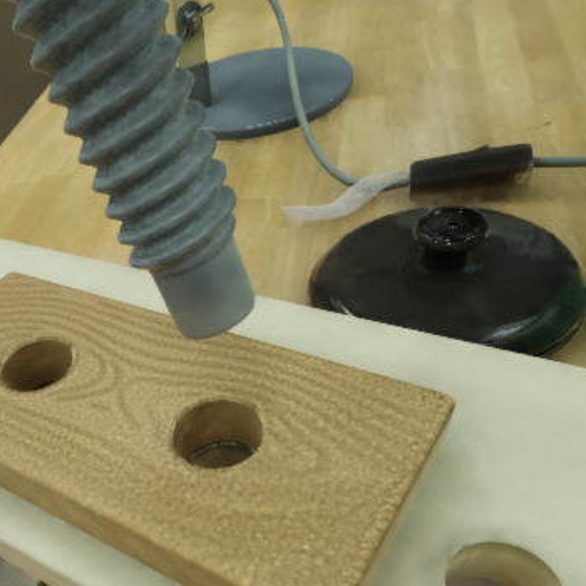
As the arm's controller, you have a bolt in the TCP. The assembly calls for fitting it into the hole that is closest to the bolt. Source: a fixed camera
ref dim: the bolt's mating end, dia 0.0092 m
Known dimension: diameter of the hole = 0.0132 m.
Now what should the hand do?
Swing the bolt's top 15° right and 10° towards the camera, pivoting on its lower end. Shift the bolt 2 mm left and 7 mm away from the camera. Then push it straight in.
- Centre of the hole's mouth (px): [217, 430]
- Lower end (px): [217, 317]
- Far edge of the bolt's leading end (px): [217, 298]
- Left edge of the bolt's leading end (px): [180, 332]
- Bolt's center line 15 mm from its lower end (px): [156, 171]
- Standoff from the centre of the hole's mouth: 25 mm
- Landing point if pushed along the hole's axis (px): [233, 468]
